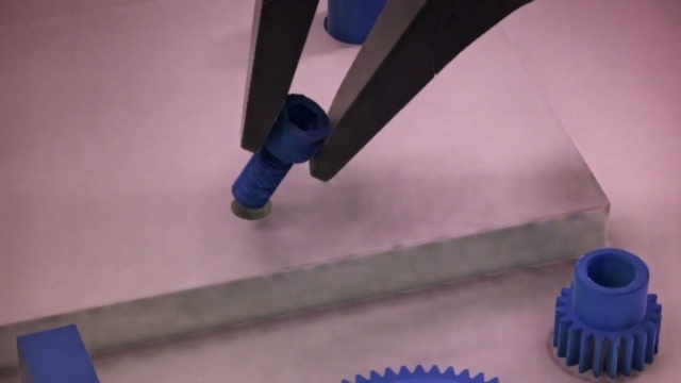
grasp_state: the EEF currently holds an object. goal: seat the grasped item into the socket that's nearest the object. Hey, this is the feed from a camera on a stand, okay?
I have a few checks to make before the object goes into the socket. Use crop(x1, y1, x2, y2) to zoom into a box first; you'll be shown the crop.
crop(140, 40, 330, 230)
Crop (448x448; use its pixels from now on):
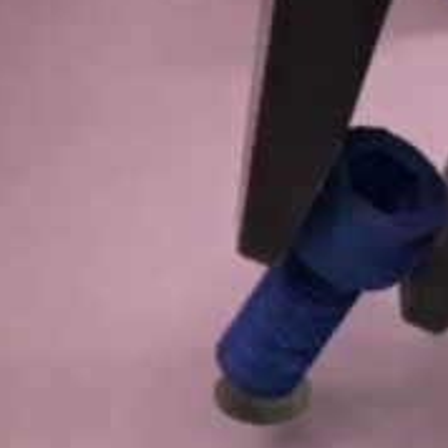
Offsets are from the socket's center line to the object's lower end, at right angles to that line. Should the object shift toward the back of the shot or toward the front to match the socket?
Toward the back
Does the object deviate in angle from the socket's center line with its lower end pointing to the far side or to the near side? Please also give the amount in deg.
Far side, 12°
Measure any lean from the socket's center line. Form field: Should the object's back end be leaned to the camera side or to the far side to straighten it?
The back end should be leaned 12° to the far side.
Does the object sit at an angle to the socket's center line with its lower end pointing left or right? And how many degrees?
Left, 25°
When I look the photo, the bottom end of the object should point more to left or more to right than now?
right
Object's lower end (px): [255, 366]
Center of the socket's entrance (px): [263, 392]
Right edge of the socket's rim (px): [312, 391]
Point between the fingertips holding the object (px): [348, 283]
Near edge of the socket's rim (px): [263, 423]
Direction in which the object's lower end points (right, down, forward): [-0.44, 0.58, 0.68]
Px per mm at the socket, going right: 10.9
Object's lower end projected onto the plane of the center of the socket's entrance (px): [256, 415]
